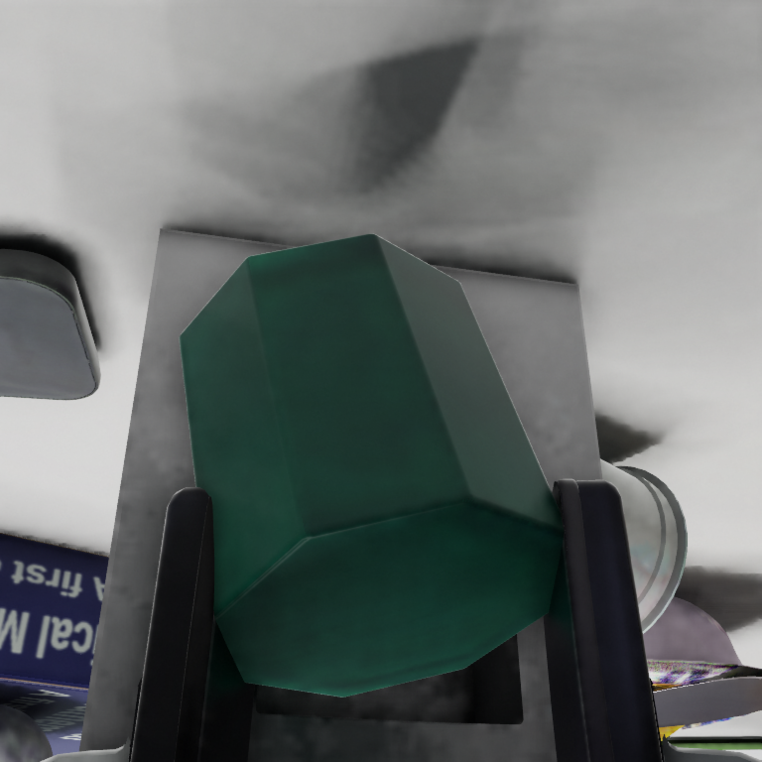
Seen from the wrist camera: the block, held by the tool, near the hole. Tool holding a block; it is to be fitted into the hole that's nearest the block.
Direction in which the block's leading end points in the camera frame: [0.06, 0.64, 0.76]
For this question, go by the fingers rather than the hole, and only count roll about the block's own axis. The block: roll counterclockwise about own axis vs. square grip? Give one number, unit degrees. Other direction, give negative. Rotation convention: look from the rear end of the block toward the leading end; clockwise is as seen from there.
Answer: 13
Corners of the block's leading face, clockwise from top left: (282, 443), (401, 417), (476, 667), (331, 702)
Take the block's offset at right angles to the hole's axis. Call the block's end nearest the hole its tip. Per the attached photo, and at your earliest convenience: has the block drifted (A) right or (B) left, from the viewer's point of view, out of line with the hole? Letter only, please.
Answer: B
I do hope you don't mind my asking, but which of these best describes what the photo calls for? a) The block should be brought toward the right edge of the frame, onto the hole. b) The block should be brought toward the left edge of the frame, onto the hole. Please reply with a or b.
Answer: a
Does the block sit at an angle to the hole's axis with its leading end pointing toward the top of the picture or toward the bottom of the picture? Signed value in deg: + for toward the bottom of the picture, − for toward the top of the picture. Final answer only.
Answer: 11
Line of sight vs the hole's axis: 21 deg
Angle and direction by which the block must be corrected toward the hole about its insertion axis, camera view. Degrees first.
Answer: 12° clockwise
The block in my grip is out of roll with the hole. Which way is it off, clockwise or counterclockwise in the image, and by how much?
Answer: Counterclockwise, by 12°.
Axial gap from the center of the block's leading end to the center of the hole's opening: 13 mm
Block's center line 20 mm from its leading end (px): (358, 459)
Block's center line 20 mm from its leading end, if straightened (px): (404, 489)
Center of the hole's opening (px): (392, 574)
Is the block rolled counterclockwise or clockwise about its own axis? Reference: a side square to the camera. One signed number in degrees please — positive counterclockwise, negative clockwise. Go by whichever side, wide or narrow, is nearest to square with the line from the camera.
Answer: 5
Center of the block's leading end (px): (370, 544)
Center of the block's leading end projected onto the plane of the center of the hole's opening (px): (352, 572)
